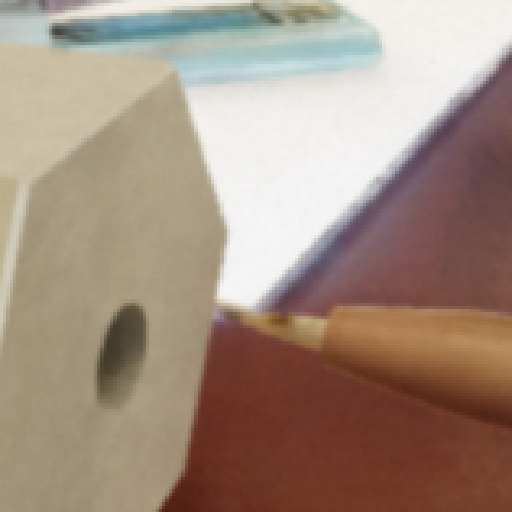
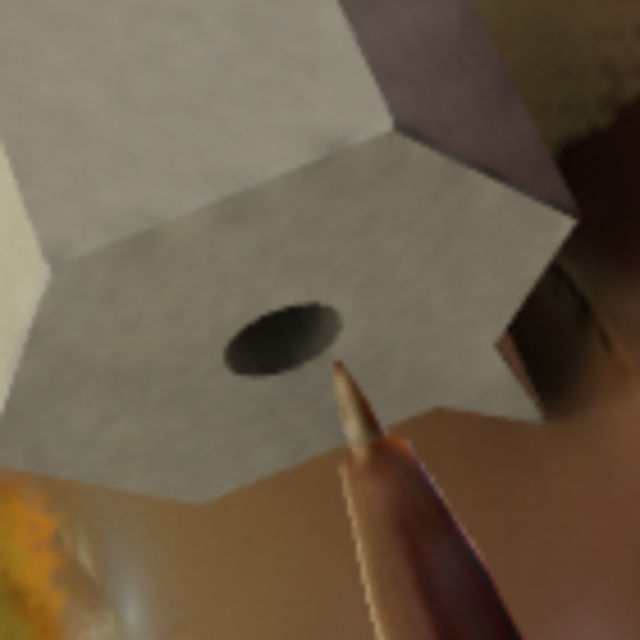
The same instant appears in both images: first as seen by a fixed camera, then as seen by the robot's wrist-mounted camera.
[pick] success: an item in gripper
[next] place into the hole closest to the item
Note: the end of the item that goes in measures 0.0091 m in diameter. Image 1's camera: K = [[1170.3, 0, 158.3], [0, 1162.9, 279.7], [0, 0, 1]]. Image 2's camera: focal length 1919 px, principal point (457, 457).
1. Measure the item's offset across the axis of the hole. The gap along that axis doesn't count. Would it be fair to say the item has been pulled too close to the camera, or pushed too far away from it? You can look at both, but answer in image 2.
pulled
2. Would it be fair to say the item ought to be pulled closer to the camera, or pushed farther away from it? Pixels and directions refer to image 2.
pushed
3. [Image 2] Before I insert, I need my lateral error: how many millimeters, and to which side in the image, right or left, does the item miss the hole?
3 mm, right
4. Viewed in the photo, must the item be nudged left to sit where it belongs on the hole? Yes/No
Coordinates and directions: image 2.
Yes
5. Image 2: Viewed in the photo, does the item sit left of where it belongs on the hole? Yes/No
No
